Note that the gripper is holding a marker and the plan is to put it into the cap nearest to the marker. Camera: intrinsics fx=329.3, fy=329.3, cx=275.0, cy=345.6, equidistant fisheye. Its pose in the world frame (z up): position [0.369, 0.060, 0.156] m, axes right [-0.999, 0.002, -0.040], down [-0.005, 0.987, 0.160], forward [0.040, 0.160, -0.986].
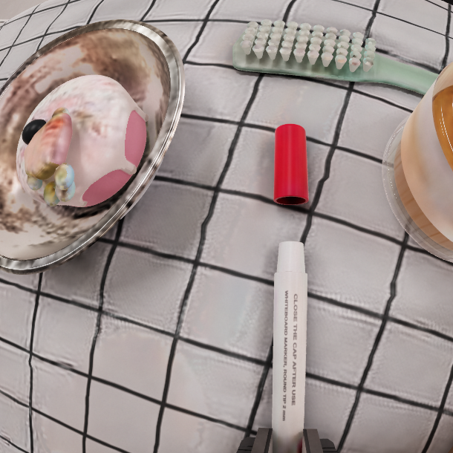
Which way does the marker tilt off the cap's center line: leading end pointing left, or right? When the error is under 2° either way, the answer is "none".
none
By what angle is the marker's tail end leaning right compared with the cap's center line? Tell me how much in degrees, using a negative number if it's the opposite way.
-1
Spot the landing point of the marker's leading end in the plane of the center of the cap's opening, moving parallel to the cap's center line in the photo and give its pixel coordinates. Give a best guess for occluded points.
[291, 202]
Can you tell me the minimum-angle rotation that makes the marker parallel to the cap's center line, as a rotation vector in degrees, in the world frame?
[-5, 0, 1]
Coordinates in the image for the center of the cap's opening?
[291, 200]
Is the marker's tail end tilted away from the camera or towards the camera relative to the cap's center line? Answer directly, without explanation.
towards
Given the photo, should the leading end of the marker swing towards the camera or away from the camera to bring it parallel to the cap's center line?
towards
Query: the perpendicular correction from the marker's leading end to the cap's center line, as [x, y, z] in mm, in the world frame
[0.0, 0.0, 2.4]
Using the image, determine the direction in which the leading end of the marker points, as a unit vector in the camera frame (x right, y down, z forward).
[0.02, -1.00, -0.08]
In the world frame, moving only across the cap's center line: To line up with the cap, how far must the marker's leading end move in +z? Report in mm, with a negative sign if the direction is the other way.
+2.4
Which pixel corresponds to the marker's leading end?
[291, 243]
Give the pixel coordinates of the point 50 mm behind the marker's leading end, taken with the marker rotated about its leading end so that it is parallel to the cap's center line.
[291, 352]
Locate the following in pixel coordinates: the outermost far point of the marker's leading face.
[291, 246]
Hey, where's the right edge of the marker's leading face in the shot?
[303, 243]
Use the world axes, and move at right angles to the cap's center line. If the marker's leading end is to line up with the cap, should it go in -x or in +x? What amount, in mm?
0.0 mm
